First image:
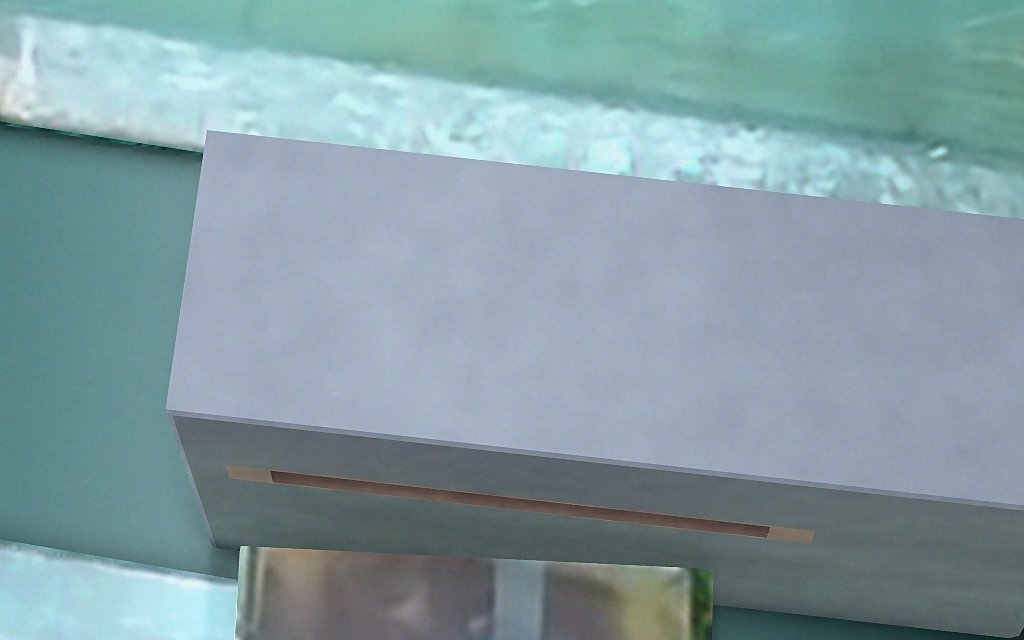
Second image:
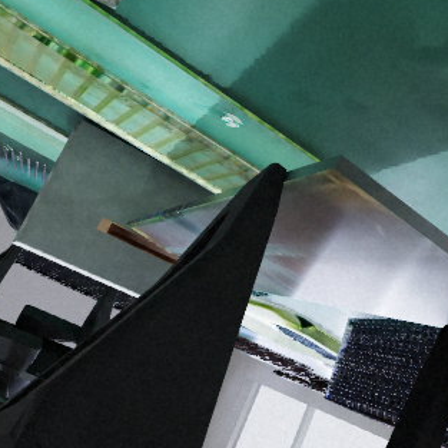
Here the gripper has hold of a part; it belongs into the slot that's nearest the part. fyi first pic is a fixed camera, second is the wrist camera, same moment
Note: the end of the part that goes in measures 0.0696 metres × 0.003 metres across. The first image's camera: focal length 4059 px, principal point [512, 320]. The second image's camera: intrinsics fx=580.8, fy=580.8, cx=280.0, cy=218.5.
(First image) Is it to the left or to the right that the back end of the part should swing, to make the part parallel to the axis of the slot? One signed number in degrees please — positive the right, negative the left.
-4

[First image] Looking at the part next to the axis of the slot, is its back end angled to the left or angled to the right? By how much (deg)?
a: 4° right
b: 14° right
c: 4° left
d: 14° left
a

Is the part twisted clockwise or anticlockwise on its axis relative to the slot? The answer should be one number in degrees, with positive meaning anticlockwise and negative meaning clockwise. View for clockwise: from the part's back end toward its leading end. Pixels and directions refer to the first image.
-7

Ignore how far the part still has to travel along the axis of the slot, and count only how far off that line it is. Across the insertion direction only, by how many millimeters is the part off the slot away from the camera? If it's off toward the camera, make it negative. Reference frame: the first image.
+2.7 mm

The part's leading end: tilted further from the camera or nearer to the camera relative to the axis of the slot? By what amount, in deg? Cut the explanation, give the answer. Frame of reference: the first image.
further, 3°

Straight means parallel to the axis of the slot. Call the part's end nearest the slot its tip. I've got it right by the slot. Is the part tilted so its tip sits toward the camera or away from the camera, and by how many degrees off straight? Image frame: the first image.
Tip away from the camera, 3°
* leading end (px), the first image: [477, 556]
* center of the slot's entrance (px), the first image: [519, 504]
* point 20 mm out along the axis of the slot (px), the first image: [503, 637]
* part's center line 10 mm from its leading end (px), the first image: [474, 621]
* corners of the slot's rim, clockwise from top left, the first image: [270, 470], [769, 526], [767, 537], [273, 482]
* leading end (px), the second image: [176, 253]
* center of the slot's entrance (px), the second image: [163, 253]
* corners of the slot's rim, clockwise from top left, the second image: [111, 222], [214, 272], [210, 282], [106, 232]
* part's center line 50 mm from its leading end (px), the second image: [196, 254]
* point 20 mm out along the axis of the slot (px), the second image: [173, 253]
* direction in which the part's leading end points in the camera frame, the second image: [-0.38, 0.05, 0.92]
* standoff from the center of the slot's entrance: 7.9 mm
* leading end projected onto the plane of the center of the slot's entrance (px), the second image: [172, 253]
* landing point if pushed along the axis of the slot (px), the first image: [483, 504]

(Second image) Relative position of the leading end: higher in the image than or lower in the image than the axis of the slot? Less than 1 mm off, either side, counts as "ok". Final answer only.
ok
